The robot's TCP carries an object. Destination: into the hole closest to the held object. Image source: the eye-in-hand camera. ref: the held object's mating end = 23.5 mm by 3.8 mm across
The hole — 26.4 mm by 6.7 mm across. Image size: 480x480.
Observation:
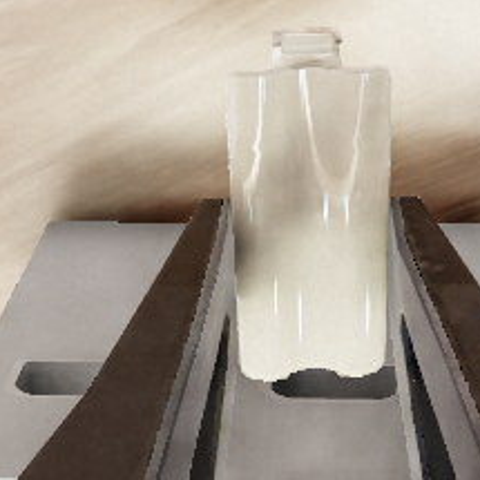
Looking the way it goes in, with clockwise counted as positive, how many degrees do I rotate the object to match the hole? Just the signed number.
+4
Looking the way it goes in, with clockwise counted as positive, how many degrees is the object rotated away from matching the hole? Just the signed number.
-4
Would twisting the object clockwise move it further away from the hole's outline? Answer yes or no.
No
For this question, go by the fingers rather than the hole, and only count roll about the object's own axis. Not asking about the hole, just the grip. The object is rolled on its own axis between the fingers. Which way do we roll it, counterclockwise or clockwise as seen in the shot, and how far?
Clockwise, 3°
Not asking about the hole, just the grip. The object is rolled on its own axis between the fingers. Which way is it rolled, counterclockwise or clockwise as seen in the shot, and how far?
Counterclockwise, 3°
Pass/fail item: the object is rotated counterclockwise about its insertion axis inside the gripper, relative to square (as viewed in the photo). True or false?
True
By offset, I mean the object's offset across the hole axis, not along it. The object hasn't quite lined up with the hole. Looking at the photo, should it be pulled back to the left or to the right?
It should be pulled back to the right.
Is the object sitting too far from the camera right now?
No
